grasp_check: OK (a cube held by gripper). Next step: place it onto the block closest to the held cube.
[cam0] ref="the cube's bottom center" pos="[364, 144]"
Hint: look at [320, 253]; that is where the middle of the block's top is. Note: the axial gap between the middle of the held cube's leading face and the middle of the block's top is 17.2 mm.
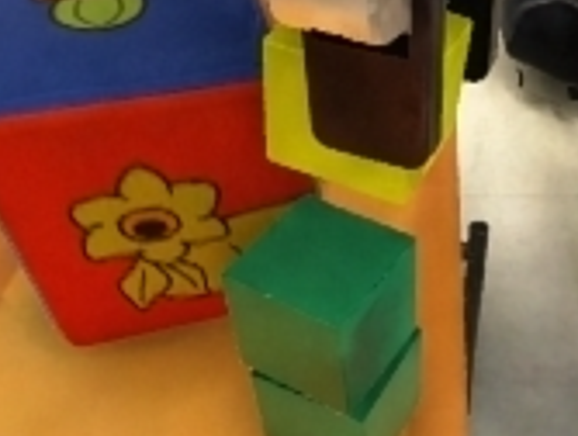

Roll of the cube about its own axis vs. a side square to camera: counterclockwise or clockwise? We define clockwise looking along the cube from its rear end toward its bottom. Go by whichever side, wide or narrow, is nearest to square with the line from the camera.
Clockwise
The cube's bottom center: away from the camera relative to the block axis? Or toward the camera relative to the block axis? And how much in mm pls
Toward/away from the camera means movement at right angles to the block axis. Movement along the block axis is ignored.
Away, 13.1 mm
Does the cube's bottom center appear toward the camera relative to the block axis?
No
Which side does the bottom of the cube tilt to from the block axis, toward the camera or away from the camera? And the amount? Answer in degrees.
Away, 3°
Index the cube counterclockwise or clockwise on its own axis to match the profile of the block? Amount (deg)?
Clockwise, 8°
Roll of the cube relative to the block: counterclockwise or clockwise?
Counterclockwise
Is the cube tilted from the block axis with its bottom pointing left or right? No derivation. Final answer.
Left
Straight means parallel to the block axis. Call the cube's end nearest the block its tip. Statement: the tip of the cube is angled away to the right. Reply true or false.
false
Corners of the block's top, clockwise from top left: [216, 272], [305, 191], [419, 236], [339, 330]
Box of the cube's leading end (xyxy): [264, 88, 454, 210]
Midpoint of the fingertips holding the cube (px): [417, 107]
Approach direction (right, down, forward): [-0.02, 0.75, 0.67]
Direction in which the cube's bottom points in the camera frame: [-0.13, 0.72, 0.68]
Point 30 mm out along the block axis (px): [307, 132]
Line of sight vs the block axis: 46°
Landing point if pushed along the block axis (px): [367, 208]
